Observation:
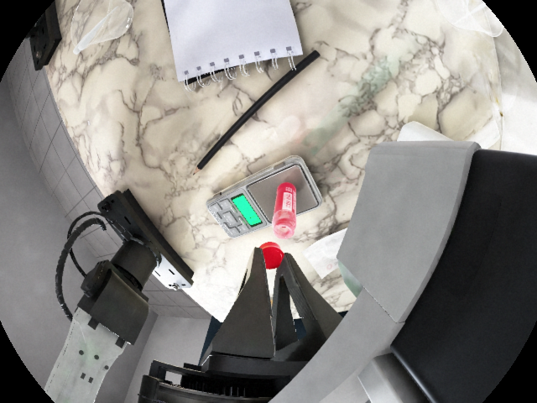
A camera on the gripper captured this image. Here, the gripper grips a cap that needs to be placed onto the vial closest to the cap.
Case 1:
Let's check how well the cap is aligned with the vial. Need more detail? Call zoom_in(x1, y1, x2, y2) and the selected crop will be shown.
zoom_in(220, 190, 320, 290)
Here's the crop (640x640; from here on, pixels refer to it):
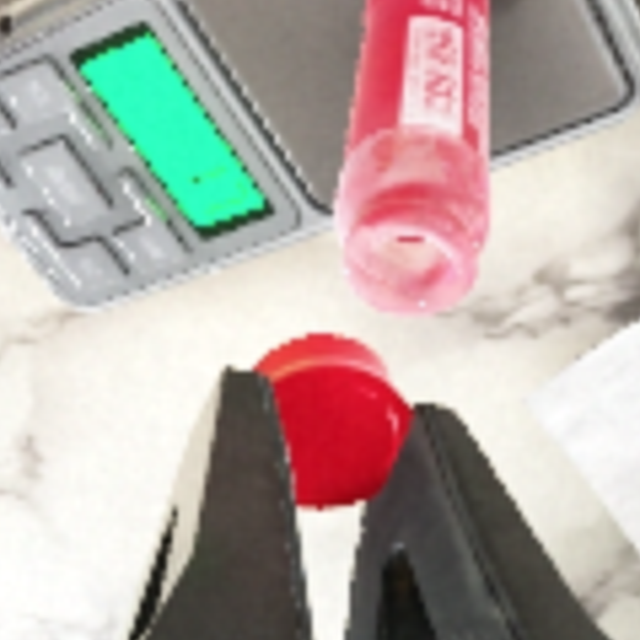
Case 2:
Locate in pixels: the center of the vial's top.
[409, 270]
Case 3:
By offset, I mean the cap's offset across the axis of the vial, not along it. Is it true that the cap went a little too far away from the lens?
Yes
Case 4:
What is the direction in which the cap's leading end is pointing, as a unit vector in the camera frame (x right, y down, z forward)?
[-0.09, -0.34, 0.94]
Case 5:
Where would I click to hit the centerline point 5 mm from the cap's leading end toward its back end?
[322, 421]
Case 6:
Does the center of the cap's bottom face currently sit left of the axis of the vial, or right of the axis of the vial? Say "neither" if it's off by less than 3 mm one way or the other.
Left
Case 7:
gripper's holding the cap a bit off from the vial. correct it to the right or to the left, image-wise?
to the right
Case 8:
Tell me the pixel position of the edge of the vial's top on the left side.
[340, 263]
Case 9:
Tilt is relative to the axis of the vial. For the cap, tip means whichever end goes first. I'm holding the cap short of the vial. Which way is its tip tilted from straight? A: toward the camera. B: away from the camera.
B
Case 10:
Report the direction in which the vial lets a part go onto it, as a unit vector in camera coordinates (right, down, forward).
[0.11, -0.54, 0.83]
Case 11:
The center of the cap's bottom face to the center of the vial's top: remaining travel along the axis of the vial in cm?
1.6 cm
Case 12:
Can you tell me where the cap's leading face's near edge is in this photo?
[320, 331]
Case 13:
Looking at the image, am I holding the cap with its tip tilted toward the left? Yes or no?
Yes
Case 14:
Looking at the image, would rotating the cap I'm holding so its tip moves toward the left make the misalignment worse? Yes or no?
Yes
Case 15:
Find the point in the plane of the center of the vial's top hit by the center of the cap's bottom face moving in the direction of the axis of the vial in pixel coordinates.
[332, 294]
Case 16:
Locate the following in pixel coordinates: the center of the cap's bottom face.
[318, 394]
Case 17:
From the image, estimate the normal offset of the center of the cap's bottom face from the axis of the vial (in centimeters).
1.0 cm
